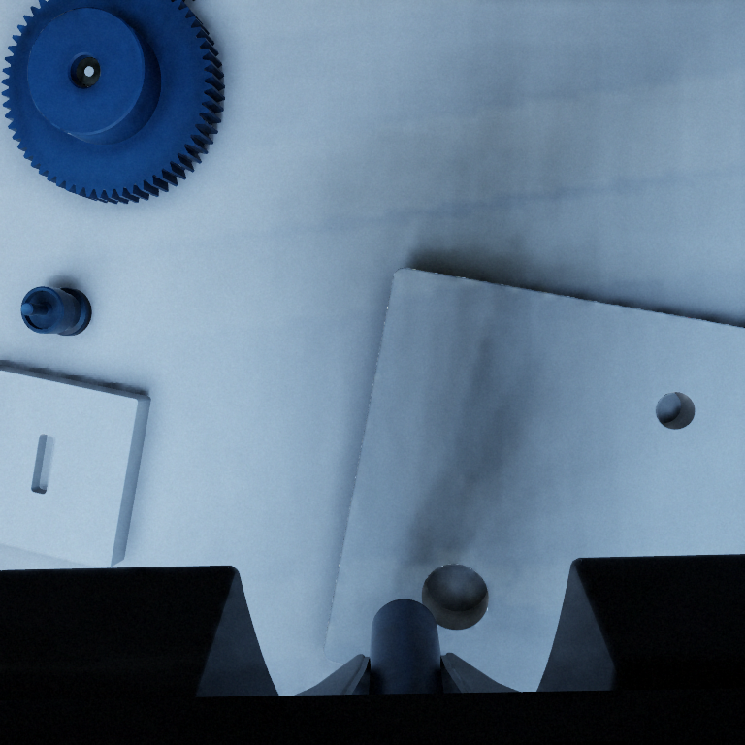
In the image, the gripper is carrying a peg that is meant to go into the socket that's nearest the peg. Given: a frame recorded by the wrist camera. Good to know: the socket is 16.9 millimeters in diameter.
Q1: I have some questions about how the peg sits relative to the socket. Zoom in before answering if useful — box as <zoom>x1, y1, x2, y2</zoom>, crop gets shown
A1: <zoom>270, 475, 540, 745</zoom>
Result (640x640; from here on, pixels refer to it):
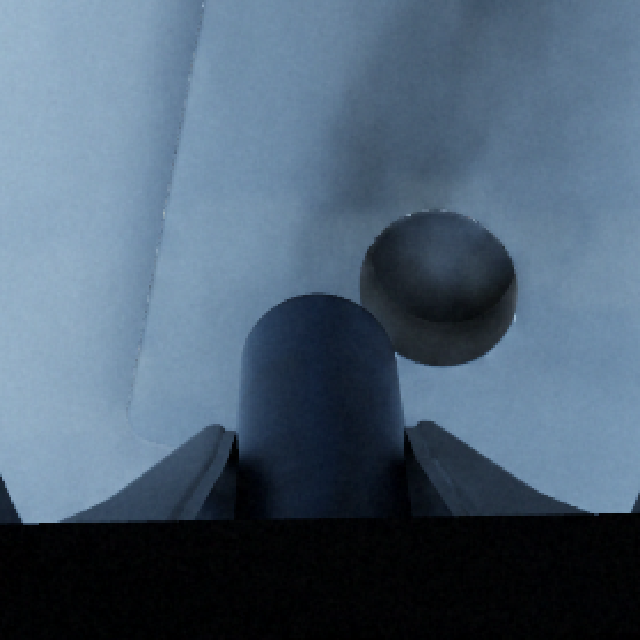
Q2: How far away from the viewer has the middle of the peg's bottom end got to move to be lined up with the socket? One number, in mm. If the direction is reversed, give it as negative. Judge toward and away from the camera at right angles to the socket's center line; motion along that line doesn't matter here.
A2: -5.7
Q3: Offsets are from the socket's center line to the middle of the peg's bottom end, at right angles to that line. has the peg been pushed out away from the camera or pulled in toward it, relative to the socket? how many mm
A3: pushed out away from the camera, 5.7 mm
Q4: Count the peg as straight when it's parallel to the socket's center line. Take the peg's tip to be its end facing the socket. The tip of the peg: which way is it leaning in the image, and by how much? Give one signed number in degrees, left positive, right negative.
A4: 6.9°
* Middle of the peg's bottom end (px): (318, 368)
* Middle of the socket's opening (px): (438, 288)
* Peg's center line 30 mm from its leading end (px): (322, 505)
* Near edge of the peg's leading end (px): (334, 293)
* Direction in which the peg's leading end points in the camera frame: [0.03, -0.05, 1.00]
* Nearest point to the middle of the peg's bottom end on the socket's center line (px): (431, 341)
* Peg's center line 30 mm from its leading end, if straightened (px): (279, 500)
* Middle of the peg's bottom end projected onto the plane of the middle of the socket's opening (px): (334, 315)
